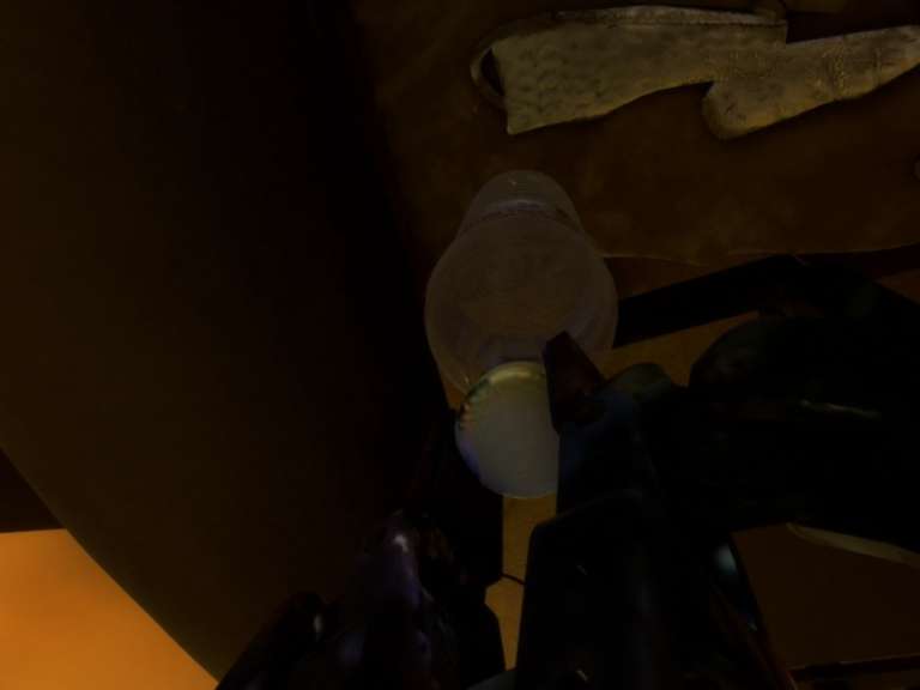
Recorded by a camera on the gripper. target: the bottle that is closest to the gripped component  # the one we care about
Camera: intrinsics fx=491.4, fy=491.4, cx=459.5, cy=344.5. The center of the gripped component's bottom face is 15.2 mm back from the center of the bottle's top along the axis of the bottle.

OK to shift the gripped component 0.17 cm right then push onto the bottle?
No. That move goes the wrong way. Tilt the gripped component's tail end 8 degrees right and 18 degrees away from the camera, pivoting on its leading end. Move the gripped component 0.17 cm left. Then push it straight on.
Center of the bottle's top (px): (518, 387)
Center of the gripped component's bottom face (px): (525, 422)
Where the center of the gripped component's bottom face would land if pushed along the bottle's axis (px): (524, 388)
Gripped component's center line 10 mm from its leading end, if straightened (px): (525, 450)
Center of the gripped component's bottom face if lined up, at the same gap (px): (517, 421)
